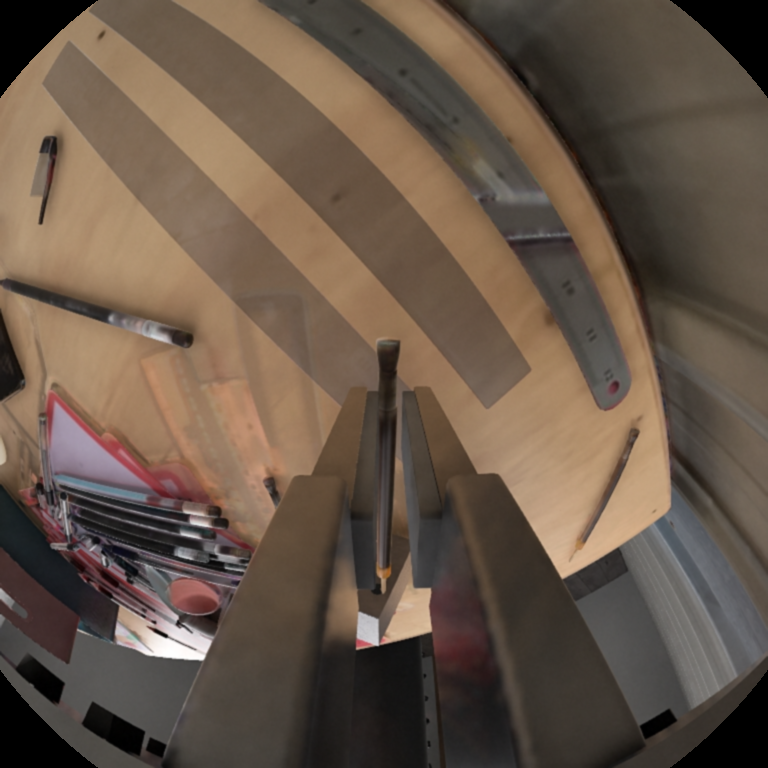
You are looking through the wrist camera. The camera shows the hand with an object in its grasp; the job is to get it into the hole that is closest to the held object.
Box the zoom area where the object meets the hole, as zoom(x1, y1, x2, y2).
zoom(340, 540, 440, 640)
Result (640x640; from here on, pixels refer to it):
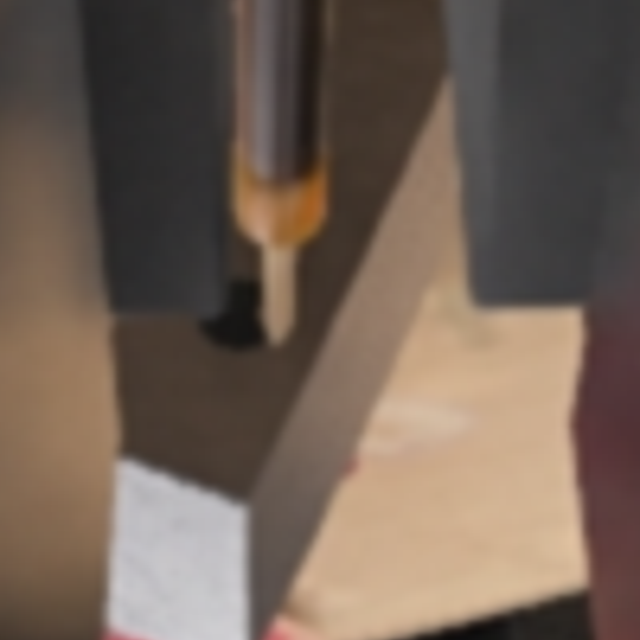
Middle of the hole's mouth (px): [238, 314]
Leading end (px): [276, 338]
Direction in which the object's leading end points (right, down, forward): [-0.01, 0.89, 0.46]
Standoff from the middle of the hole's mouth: 2 mm
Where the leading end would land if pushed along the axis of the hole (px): [276, 347]
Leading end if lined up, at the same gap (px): [238, 304]
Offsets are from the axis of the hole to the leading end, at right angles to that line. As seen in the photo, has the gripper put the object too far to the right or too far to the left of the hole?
It has put it too far to the right.
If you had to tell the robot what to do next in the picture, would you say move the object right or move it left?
I'd say move it left.
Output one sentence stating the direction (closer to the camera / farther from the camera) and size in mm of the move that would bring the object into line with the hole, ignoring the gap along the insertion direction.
Move it 3 mm farther from the camera.
